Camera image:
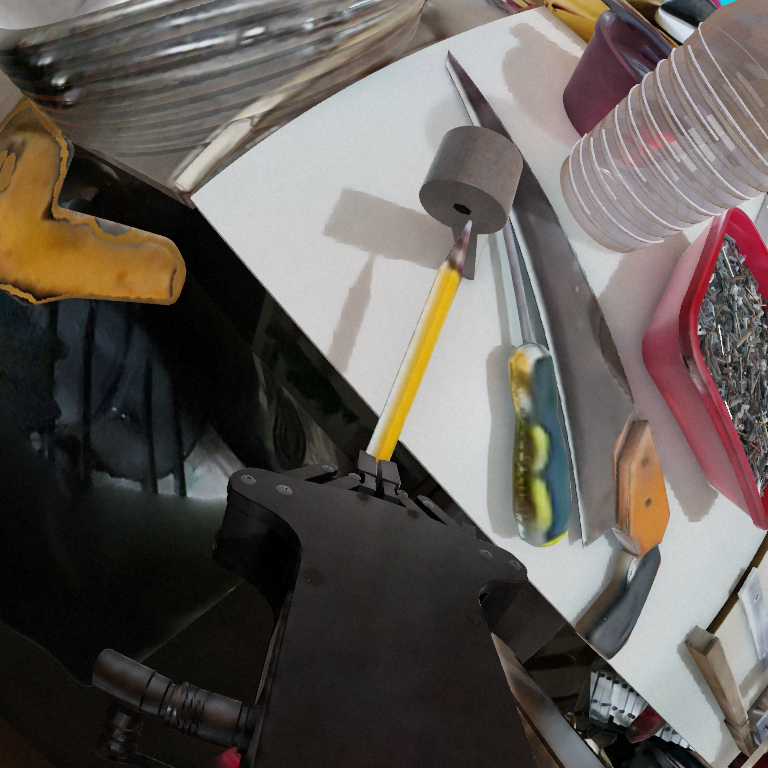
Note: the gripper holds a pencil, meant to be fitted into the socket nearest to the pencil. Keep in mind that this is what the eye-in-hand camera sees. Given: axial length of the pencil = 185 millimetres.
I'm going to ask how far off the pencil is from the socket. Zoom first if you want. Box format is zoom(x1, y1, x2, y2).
zoom(430, 180, 540, 290)
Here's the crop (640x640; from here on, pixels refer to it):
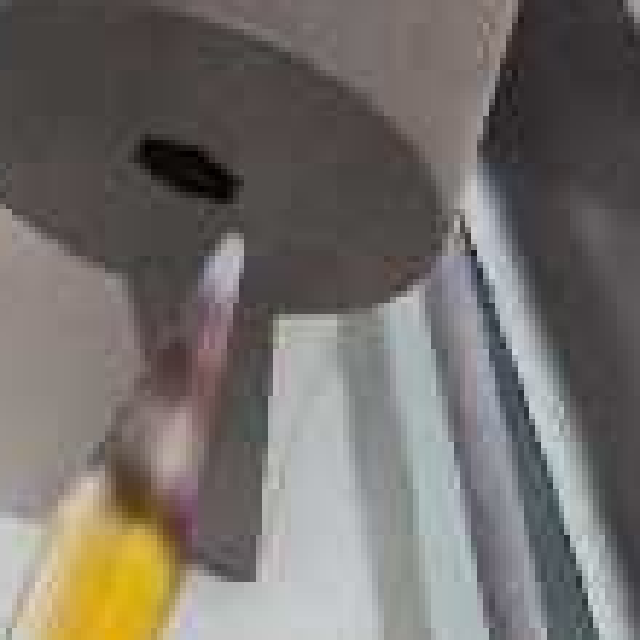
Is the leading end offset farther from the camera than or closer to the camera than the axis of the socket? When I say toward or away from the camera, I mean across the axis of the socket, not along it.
farther
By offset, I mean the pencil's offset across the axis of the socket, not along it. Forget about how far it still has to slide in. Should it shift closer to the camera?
Yes
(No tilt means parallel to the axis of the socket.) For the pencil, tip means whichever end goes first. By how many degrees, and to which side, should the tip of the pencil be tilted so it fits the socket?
2° to the left
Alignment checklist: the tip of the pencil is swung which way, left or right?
right
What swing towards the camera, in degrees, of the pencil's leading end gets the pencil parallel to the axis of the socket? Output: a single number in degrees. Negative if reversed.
-6
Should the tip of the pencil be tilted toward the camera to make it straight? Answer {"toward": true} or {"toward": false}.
{"toward": false}
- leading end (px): [235, 237]
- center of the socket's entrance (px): [188, 170]
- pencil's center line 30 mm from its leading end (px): [101, 587]
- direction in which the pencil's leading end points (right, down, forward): [0.37, -0.93, -0.03]
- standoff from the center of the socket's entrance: 0.8 mm
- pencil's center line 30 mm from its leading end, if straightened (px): [118, 577]
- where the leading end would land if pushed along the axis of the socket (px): [238, 229]
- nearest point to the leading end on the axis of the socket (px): [185, 179]
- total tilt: 7 deg
